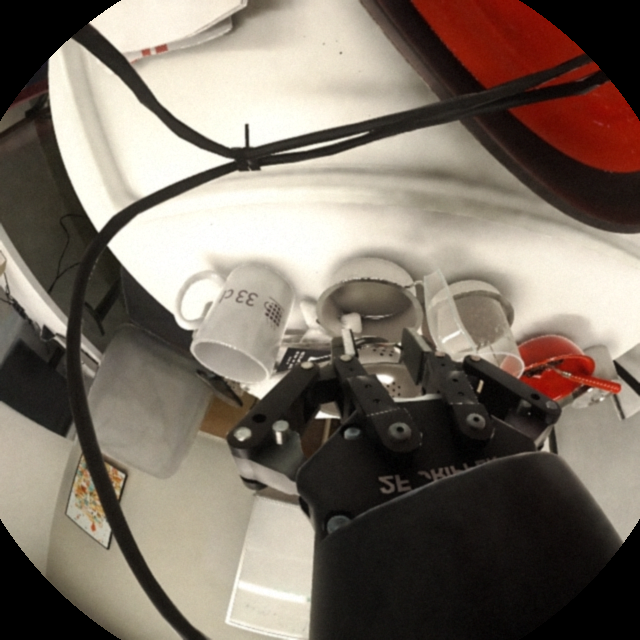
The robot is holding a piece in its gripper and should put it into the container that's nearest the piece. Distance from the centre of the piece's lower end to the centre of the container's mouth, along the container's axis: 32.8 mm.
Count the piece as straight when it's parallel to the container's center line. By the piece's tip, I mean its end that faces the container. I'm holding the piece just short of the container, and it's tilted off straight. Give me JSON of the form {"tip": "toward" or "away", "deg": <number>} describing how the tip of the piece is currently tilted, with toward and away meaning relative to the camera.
{"tip": "away", "deg": 3.4}
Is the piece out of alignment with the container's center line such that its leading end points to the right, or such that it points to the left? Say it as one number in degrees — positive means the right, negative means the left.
-10.8
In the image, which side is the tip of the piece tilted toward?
Left
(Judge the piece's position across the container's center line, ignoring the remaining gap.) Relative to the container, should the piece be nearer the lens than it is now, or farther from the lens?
Nearer
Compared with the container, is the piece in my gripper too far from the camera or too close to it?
It's too far from the camera.
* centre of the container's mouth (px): (368, 318)
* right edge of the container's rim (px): (416, 322)
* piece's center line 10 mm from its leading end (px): (365, 365)
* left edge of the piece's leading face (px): (332, 357)
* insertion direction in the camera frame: [0.19, -0.78, 0.60]
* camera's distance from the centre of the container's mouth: 24.2 cm
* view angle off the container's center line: 51.0°
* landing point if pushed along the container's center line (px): (367, 326)
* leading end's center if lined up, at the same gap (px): (366, 348)
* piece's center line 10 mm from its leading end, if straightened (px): (362, 365)
